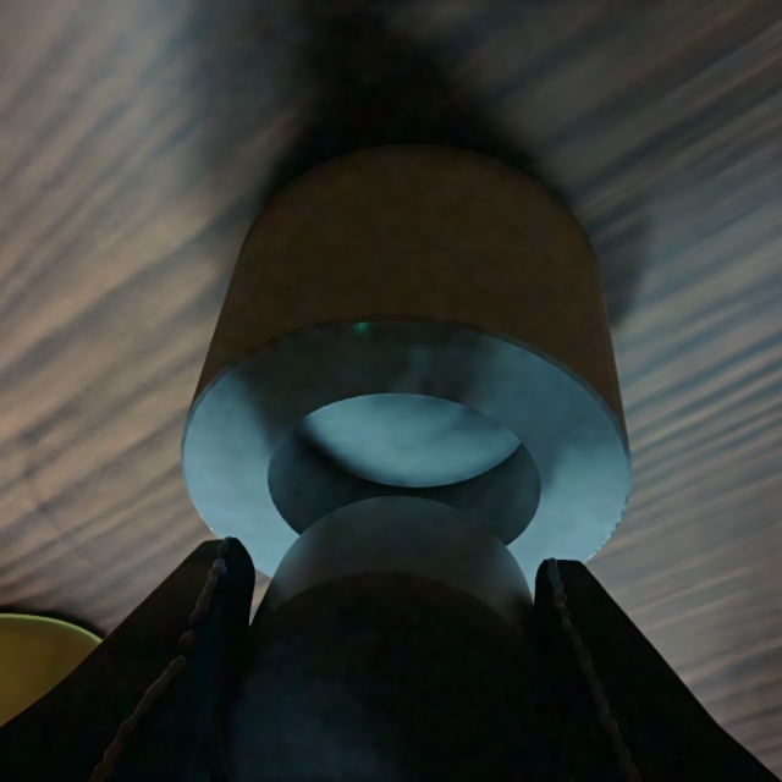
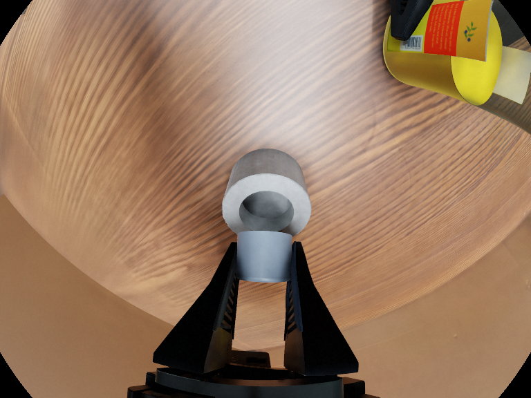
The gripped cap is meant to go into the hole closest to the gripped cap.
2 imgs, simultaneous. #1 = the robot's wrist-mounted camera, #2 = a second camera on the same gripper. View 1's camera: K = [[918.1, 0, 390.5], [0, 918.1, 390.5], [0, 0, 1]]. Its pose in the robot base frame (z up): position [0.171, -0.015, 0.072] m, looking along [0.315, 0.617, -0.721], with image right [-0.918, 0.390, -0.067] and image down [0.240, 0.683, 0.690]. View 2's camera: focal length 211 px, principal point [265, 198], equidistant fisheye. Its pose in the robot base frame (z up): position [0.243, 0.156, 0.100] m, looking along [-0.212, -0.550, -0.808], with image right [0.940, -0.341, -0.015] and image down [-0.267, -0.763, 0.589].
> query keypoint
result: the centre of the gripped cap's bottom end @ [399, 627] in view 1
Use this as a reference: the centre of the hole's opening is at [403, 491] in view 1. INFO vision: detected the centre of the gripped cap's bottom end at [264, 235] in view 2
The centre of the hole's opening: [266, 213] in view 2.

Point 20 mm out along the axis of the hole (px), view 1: [393, 621]
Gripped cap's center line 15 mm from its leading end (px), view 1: [392, 686]
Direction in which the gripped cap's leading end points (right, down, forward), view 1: [0.06, -0.15, 0.99]
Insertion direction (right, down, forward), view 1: [0.07, -0.69, 0.72]
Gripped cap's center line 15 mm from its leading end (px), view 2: [263, 261]
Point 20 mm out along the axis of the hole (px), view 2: [266, 235]
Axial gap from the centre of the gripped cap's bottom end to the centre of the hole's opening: 2.1 cm
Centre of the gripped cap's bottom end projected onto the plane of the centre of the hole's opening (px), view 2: [265, 213]
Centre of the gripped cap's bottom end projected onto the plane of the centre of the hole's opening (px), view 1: [408, 493]
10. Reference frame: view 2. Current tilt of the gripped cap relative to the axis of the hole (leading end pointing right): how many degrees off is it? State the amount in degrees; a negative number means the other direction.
+1
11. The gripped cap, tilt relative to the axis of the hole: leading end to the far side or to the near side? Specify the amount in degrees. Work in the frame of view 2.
35° to the near side
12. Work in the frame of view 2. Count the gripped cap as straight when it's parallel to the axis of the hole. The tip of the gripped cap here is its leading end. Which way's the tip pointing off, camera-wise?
Toward the camera.
